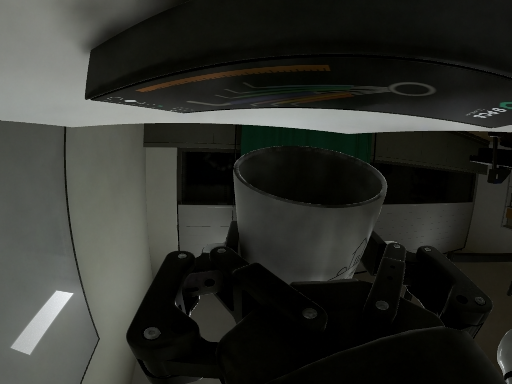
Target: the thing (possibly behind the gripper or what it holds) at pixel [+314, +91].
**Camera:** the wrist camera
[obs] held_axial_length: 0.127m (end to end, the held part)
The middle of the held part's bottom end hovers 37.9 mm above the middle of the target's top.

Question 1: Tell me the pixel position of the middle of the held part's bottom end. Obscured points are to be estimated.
[311, 167]
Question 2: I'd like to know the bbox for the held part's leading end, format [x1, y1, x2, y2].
[234, 145, 387, 206]
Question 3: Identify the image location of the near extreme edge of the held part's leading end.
[307, 204]
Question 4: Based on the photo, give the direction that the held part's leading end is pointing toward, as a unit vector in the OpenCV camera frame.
[0.02, -0.89, -0.46]
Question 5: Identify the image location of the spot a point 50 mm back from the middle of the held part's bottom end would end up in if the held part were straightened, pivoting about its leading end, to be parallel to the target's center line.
[304, 252]
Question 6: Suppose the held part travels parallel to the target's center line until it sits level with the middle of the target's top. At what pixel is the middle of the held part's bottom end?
[314, 98]
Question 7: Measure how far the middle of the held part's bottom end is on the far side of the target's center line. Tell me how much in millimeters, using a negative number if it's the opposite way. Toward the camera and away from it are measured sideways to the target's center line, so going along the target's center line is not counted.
15.0
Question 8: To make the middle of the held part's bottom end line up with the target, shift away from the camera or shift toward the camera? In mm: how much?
Toward, 15.0 mm
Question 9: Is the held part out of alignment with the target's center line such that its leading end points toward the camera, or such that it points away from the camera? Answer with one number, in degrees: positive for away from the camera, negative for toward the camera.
-17
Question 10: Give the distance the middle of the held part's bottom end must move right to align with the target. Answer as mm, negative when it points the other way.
-0.5
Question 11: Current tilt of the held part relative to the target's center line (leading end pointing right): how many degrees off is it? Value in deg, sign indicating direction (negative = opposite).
3
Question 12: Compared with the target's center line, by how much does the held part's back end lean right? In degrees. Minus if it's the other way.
-3
